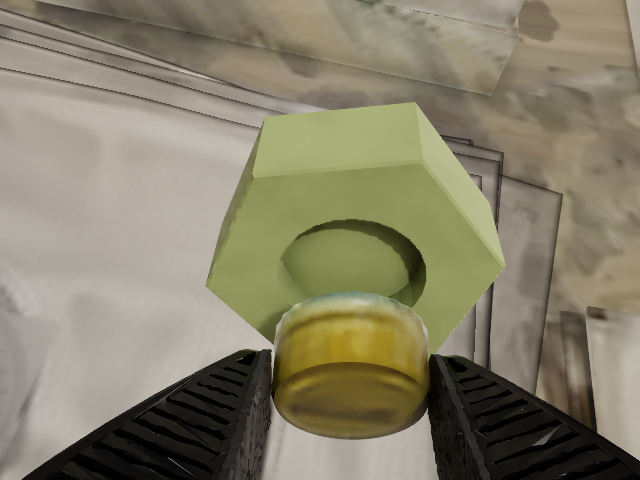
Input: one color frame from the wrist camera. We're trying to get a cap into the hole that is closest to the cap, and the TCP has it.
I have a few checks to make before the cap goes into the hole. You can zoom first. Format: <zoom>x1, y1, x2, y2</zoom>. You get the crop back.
<zoom>160, 70, 550, 460</zoom>
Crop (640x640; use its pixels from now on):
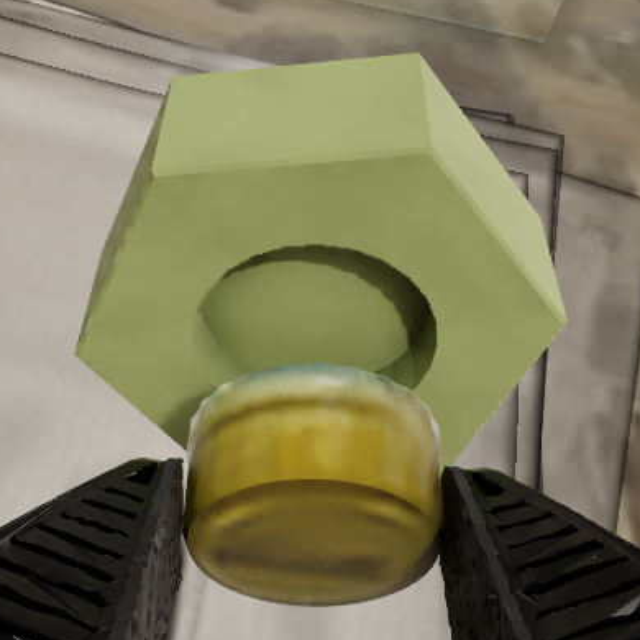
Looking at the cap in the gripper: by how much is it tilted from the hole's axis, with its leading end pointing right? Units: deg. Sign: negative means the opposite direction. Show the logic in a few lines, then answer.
Leading end at (313, 441)
10 mm back along its center line: (313, 519)
If it were straight, that would be at (312, 511)
The difference has a component of 0.8 px right
At about 9.4 px/mm, that's 0.8 / 9.4 = 0.1 mm
Its rear end leans asin(0.1 / 10) = 1° that way, so its leading end points left
So: -1
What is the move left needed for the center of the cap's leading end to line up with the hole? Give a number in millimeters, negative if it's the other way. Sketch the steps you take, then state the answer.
Leading end at (313, 441), hole at (314, 341)
Gap along the axis ≈ 21.6 mm
Pushed straight in, it lands at (315, 315)
Its miss has a component of 0.6 px right
Scale that way ≈ 7.69 px/mm
Offset = 0.6 / 7.69 = 0.1 mm
So: 0.1
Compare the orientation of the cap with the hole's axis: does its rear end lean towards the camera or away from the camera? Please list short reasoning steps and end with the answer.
If it were straight, the cap would be seen about 48° from end-on
It's seen about 55° from end-on
Its rear end leans 55 - 48 = 7° away from the camera, so its leading end points towards the camera
So: Away
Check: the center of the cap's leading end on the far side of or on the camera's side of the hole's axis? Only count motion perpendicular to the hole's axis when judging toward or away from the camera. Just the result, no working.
Camera's side
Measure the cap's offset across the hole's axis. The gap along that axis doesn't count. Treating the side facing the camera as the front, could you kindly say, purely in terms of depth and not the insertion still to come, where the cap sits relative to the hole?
In front of it
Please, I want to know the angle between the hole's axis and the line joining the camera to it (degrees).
43°
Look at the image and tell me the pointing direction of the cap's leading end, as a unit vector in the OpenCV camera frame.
[0.03, -0.73, 0.69]
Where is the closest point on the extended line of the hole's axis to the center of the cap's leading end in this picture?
(312, 468)
